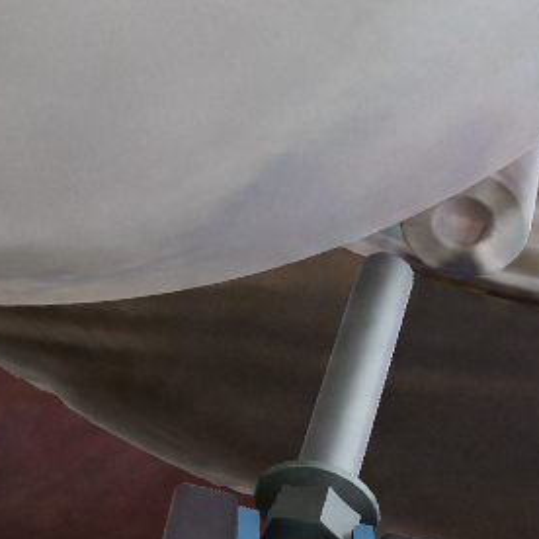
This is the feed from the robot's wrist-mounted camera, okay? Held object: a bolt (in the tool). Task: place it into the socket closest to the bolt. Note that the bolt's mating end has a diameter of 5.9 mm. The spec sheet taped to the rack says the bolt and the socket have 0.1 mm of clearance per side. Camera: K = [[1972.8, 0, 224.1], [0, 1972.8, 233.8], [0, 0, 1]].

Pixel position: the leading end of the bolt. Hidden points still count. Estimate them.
(387, 270)
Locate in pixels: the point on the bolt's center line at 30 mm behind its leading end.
(326, 472)
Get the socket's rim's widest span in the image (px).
56 px
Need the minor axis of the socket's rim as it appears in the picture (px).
48 px
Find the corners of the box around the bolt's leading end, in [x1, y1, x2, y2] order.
[360, 248, 414, 290]
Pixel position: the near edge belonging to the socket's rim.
(469, 199)
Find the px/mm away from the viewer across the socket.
7.5
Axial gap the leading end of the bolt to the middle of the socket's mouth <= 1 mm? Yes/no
no
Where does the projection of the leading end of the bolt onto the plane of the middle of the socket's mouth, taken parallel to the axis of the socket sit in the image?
(407, 195)
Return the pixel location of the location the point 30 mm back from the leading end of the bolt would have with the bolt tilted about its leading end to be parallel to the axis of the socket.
(344, 430)
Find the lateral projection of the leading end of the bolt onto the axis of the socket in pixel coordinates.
(447, 300)
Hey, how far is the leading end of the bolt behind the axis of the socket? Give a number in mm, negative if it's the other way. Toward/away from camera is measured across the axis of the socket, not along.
-2.0
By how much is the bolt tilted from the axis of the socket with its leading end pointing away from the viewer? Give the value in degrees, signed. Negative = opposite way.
-11
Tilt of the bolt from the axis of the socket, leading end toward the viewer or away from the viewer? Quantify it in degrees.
toward, 11 degrees
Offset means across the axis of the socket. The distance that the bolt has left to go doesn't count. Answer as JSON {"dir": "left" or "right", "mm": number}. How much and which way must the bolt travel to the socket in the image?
{"dir": "right", "mm": 7.1}
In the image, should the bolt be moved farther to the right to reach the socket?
Yes
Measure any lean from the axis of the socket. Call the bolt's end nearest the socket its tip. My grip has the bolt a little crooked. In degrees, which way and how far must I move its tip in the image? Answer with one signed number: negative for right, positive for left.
2°
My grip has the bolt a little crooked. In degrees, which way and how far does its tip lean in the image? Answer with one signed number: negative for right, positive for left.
-2°
